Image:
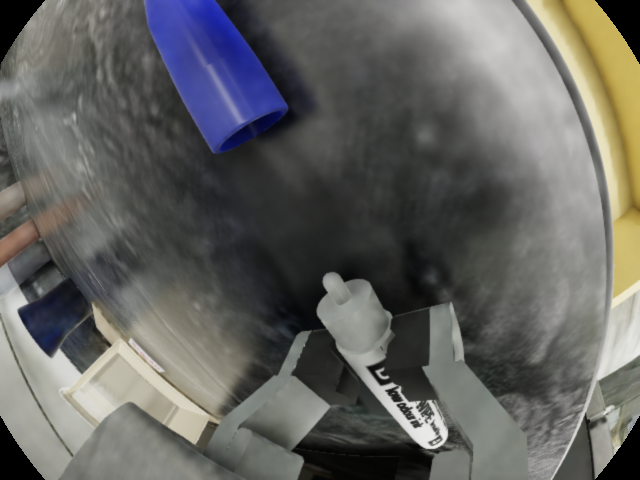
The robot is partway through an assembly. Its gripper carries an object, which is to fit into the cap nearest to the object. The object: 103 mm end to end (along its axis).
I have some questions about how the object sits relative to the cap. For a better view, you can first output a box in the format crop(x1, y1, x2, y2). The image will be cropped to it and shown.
crop(60, 30, 420, 390)
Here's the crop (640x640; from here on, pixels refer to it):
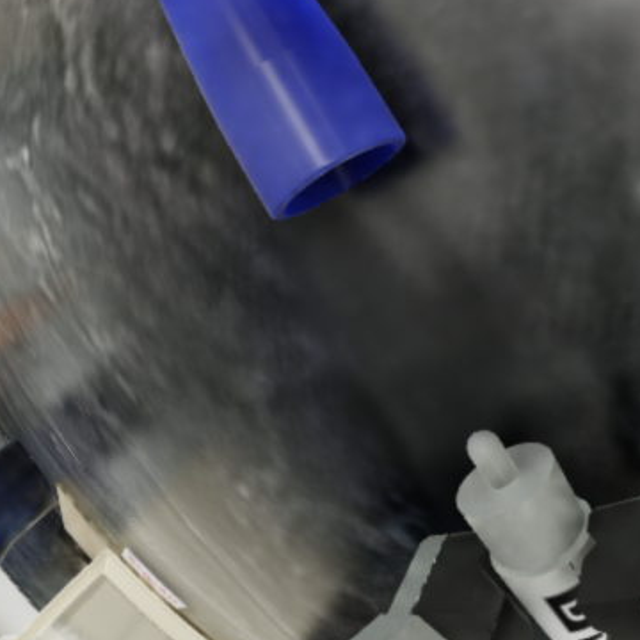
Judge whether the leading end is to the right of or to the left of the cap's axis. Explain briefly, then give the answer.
Leading end at (475, 433), cap at (340, 179)
Gap along the axis ≈ 33.6 mm
Pushed straight in, it lands at (320, 182)
Its miss has a component of 18.4 px to the left
Scale that way ≈ 9.09 px/mm
Offset = 18.4 / 9.09 = 2.0 mm
Answer: left
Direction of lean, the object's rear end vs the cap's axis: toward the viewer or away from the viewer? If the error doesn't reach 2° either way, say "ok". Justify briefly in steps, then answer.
If it were straight, the object would be seen about 116° from end-on
It's seen about 115° from end-on
Its rear end leans 116 - 115 = 1° toward the viewer, so its leading end points away from the viewer
Answer: ok
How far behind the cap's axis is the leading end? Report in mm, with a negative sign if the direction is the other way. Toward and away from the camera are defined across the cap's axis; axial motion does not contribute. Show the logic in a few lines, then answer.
Leading end at (475, 433), cap at (340, 179)
Gap along the axis ≈ 33.6 mm
Pushed straight in, it lands at (320, 182)
Its miss has a component of 7.5 px toward the viewer
Scale that way ≈ 1.71 px/mm
Offset = 7.5 / 1.71 = 4.4 mm
Answer: -4.4
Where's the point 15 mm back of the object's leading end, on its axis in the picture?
(529, 518)
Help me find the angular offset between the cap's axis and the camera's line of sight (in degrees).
79°
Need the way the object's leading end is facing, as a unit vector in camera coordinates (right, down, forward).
[-0.50, -0.82, -0.29]
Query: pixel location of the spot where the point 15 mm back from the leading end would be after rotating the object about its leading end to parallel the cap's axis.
(528, 516)
